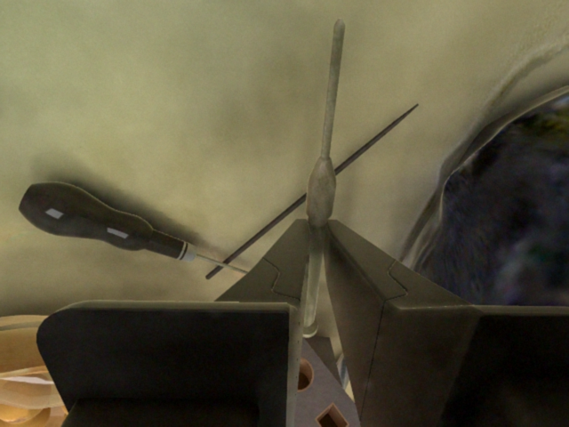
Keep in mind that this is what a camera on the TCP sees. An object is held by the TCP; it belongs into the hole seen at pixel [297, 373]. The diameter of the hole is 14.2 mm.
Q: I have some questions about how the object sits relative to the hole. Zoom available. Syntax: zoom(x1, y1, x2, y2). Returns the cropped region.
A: zoom(210, 240, 390, 420)
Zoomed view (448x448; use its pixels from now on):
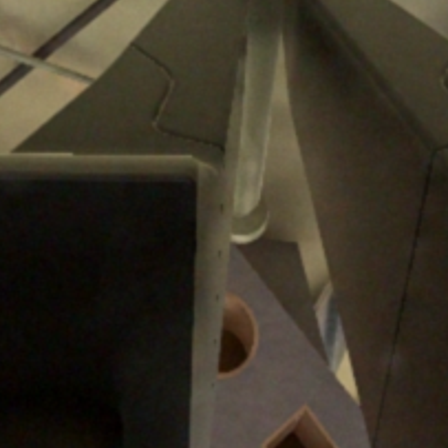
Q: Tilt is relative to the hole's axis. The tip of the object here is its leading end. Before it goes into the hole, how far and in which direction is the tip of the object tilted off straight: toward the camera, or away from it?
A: 9.6° toward the camera
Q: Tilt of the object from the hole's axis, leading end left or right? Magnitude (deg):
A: 0.1° left
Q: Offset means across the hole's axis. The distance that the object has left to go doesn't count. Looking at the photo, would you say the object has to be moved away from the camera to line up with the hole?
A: No
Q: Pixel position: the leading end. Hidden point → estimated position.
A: x=237, y=220
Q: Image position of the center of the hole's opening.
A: x=218, y=333
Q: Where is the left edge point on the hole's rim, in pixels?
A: x=183, y=328
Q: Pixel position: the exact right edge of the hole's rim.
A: x=254, y=338
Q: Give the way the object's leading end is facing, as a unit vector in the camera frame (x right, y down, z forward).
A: [-0.01, 0.76, 0.65]
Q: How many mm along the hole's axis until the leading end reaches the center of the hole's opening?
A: Unclear when looking along the axis: probably 21 to 40 mm. A side view would settle it.
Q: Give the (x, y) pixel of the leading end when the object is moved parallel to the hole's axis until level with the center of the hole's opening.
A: x=232, y=269
